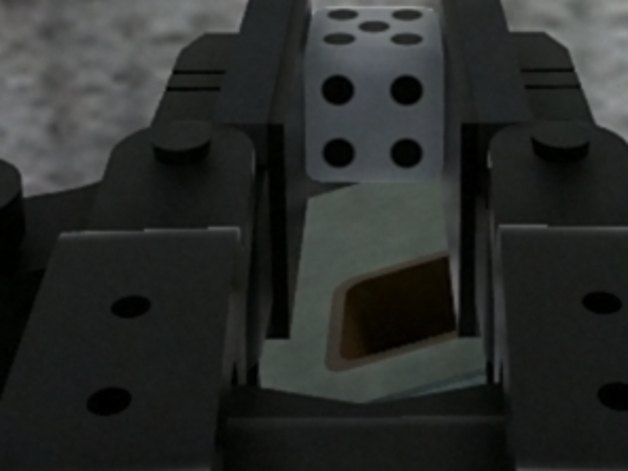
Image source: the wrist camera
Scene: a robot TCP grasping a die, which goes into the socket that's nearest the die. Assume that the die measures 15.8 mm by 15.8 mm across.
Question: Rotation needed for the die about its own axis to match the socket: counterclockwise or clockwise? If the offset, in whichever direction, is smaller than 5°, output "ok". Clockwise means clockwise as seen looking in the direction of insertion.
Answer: ok
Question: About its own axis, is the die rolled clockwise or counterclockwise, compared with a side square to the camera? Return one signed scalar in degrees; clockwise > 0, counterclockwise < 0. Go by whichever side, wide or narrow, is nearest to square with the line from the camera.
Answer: 1.7
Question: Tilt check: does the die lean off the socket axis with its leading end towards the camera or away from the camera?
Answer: away
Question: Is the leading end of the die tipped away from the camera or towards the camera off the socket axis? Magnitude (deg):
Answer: away, 7.9°
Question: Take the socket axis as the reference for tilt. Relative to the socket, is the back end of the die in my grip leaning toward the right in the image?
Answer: Yes
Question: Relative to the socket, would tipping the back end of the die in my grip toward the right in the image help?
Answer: No
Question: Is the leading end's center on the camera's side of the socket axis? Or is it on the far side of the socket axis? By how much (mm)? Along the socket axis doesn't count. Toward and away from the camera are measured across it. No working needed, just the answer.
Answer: camera's side, 8 mm
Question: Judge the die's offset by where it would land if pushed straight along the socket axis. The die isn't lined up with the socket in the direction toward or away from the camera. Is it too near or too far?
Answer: Too near
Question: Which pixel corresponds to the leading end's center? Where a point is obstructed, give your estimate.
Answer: [374, 155]
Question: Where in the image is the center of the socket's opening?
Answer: [417, 300]
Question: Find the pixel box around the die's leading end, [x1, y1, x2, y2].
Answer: [302, 125, 443, 188]
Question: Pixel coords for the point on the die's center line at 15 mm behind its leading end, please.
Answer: [374, 33]
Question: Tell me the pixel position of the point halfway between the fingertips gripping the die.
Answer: [375, 94]
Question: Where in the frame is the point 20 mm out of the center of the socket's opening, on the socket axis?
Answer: [368, 154]
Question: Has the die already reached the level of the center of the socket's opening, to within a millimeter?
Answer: no
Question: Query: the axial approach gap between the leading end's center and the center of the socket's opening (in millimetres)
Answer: 23 mm
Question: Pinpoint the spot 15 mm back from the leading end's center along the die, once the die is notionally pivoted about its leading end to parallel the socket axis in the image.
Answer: [334, 35]
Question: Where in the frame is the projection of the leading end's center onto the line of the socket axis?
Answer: [361, 133]
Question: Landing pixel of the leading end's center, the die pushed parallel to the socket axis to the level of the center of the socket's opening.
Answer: [433, 330]
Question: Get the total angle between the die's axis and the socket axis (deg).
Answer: 18.3°
